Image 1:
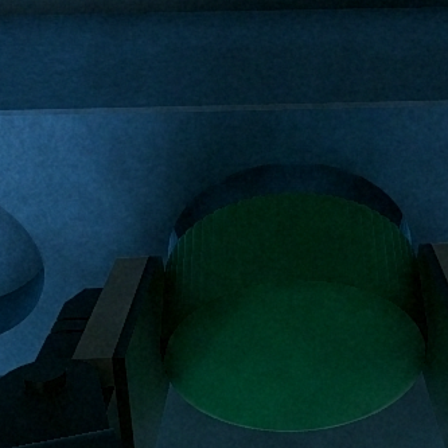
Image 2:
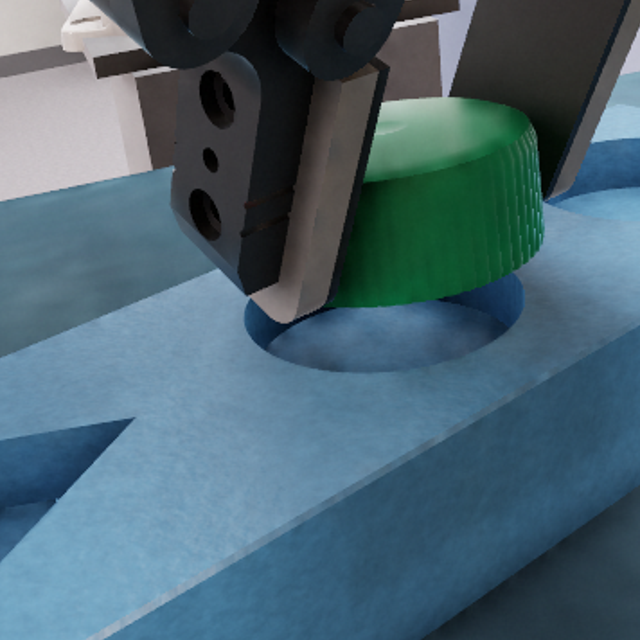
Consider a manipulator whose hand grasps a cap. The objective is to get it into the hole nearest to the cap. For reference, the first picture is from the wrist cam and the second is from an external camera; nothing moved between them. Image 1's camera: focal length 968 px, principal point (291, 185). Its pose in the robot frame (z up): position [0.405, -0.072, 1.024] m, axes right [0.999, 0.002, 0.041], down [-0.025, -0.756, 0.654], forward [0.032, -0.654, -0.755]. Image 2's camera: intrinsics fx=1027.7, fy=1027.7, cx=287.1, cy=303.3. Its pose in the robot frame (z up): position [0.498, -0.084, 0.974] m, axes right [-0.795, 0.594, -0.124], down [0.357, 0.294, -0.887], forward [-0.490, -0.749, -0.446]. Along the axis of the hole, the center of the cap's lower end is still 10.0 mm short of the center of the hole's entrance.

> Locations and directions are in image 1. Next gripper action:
Swing the cap's rear end 4.3° nearer to the camera, pivoting on its leading end. Move the cap 4.3 mm further from the camera. Then push it straight in.

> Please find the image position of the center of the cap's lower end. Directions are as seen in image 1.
(291, 280)

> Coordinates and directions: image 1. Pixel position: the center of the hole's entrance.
(290, 255)

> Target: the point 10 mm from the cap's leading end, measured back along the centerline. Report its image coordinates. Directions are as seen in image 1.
(293, 329)

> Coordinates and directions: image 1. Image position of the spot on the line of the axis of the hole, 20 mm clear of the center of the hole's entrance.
(295, 343)

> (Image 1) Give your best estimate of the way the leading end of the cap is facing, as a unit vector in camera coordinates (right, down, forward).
[-0.04, -0.71, 0.70]

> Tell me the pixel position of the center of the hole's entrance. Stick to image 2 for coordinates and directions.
(382, 300)

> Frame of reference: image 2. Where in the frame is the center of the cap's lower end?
(396, 247)

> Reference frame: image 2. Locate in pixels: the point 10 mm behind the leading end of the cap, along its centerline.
(388, 182)

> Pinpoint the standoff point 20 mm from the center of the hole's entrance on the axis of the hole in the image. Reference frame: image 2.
(370, 177)

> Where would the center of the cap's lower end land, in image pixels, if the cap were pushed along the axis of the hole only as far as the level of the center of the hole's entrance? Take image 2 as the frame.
(401, 308)

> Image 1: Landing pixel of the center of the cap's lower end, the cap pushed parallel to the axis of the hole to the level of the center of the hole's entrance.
(289, 238)
